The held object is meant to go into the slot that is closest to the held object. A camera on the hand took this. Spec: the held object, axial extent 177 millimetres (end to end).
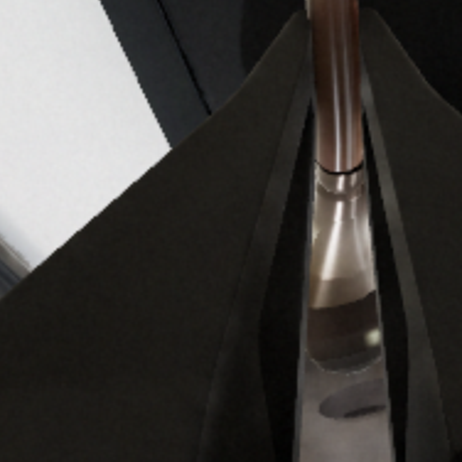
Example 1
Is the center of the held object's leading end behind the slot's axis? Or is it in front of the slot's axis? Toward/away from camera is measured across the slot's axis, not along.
behind
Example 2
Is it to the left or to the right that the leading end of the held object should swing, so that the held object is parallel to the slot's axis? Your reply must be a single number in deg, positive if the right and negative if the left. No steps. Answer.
-2
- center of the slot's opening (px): (365, 398)
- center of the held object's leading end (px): (356, 370)
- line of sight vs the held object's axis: 28°
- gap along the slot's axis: 4.4 mm
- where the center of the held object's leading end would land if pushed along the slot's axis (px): (356, 381)
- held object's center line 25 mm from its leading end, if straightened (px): (355, 302)
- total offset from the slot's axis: 4.0 mm
